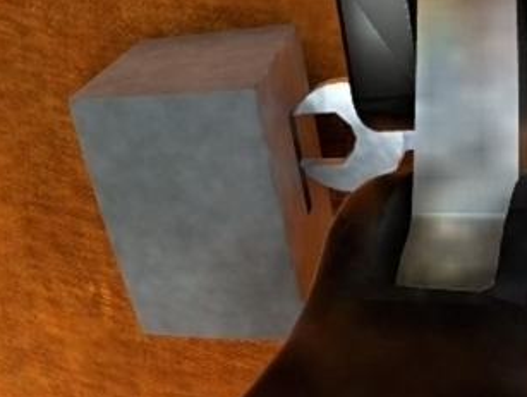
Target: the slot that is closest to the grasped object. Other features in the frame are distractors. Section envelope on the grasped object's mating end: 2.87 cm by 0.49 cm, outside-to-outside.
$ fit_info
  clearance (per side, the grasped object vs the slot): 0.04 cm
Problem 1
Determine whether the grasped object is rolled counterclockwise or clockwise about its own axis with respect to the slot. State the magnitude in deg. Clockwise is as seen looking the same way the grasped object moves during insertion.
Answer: 9 degrees clockwise
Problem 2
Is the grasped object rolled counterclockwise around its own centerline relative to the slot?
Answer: No
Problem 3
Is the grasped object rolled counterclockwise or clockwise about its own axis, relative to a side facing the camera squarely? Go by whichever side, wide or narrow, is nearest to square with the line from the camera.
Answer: Counterclockwise
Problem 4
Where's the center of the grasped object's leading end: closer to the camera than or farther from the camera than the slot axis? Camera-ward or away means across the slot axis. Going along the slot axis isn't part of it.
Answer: Closer
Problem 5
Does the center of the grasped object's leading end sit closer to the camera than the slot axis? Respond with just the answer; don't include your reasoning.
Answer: Yes
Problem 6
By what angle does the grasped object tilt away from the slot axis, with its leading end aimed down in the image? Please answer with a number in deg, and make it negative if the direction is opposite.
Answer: 1
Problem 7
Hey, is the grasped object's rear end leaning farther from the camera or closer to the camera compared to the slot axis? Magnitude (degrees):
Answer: 5 degrees closer
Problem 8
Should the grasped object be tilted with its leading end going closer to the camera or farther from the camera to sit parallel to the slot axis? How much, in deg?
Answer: 5 degrees closer
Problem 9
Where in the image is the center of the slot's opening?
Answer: [300, 163]
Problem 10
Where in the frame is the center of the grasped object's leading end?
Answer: [297, 140]
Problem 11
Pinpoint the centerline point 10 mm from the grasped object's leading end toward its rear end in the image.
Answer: [335, 136]
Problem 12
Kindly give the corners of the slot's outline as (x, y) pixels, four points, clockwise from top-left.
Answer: [292, 107], [312, 206], [308, 217], [288, 116]
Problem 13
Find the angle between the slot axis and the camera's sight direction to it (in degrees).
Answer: 76
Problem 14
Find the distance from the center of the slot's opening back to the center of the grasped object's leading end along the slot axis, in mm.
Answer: 0.7
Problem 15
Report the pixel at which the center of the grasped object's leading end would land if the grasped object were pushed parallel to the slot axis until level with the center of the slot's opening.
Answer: [294, 140]
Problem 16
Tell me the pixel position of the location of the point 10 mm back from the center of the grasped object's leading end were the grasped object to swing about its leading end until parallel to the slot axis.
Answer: [336, 137]
